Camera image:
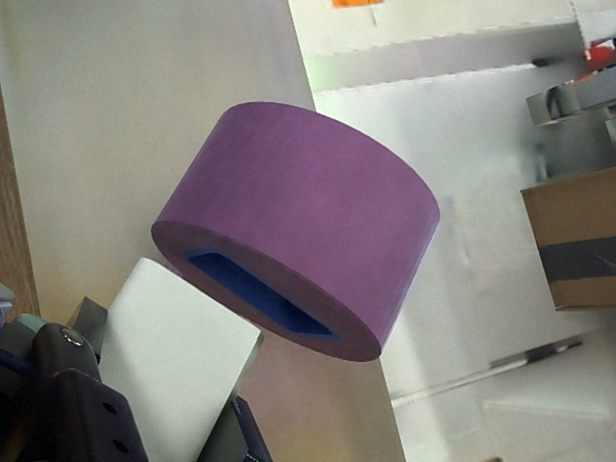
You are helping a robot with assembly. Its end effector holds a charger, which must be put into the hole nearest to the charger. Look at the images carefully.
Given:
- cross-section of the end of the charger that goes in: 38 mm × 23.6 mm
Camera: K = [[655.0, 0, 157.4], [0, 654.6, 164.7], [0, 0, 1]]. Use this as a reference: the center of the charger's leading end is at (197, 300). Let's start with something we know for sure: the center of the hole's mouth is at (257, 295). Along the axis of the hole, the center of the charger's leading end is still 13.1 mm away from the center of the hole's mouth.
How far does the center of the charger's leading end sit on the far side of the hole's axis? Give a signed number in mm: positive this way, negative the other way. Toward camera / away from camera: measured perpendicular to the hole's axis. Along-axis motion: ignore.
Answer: -14.1
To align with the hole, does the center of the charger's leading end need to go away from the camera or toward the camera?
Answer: Away
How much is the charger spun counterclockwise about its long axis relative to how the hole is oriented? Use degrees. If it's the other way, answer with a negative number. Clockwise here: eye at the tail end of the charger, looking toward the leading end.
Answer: 12
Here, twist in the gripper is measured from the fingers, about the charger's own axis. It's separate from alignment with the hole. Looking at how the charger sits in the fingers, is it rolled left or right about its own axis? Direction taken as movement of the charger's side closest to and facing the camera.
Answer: Left
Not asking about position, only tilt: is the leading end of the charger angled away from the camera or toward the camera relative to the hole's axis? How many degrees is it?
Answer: Away, 3 degrees
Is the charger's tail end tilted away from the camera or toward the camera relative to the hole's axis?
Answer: Toward
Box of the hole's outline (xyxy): [184, 251, 338, 335]
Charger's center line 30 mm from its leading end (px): (139, 403)
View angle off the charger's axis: 76 degrees
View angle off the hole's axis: 76 degrees
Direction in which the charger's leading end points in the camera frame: [0.50, -0.78, 0.38]
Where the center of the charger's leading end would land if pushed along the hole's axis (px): (220, 259)
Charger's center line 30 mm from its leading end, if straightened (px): (138, 402)
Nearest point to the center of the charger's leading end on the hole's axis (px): (236, 334)
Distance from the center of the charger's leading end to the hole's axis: 19.6 mm
